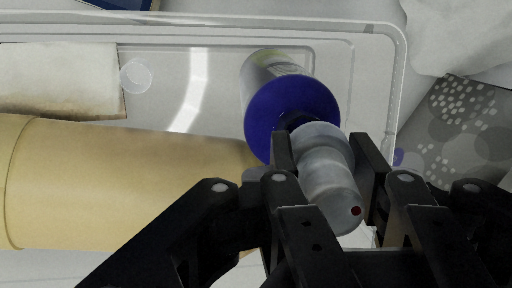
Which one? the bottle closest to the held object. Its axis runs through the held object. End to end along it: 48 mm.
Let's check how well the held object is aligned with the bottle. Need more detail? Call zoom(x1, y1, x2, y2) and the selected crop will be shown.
zoom(260, 90, 410, 240)
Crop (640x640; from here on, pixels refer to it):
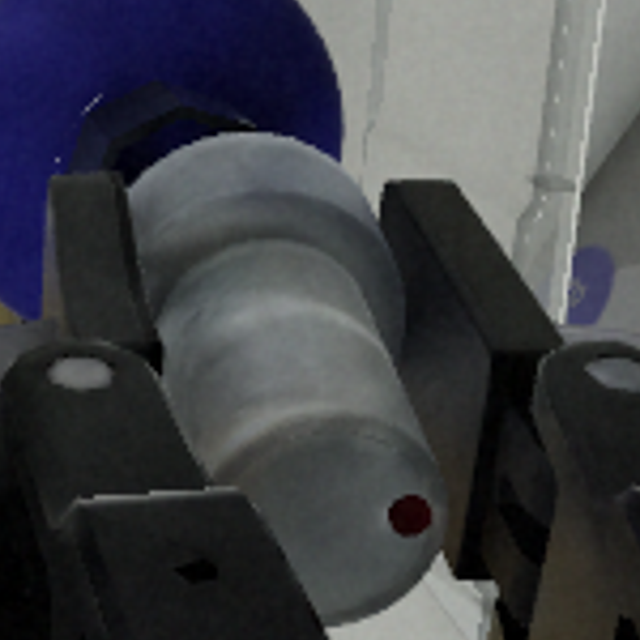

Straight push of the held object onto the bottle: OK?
No. Tilt the held object's rear end 6.5° right and 4.7° up in the image, pivoting on its leading end. Then guide it straight on.

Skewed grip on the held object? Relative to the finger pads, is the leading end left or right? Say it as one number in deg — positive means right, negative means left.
-0.1
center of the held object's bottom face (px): (238, 263)
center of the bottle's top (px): (184, 205)
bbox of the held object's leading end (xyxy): [97, 131, 378, 387]
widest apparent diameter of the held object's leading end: 285 px
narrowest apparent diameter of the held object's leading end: 252 px
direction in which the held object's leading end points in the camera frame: [-0.04, -0.39, 0.92]
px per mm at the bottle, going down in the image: 8.7
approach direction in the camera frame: [-0.15, -0.31, 0.94]
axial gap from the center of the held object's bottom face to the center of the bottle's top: 19.4 mm
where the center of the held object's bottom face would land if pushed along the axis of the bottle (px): (187, 205)
